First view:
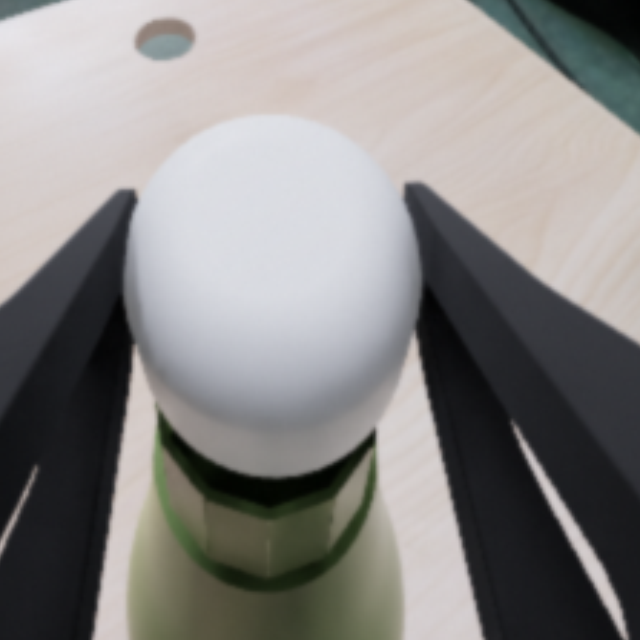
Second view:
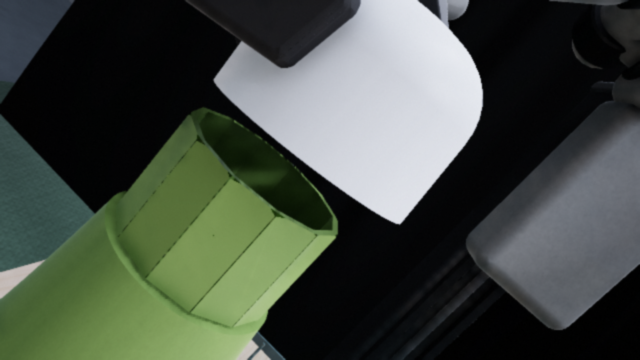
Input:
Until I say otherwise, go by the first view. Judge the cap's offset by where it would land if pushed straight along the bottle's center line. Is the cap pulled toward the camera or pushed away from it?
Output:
pushed

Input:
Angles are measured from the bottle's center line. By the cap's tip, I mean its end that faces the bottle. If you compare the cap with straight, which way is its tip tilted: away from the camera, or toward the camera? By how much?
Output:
Away from the camera, 6.3 degrees

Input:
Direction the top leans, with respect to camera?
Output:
Toward the camera.

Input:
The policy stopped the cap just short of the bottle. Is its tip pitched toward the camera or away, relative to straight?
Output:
Its tip is pitched away from the camera.
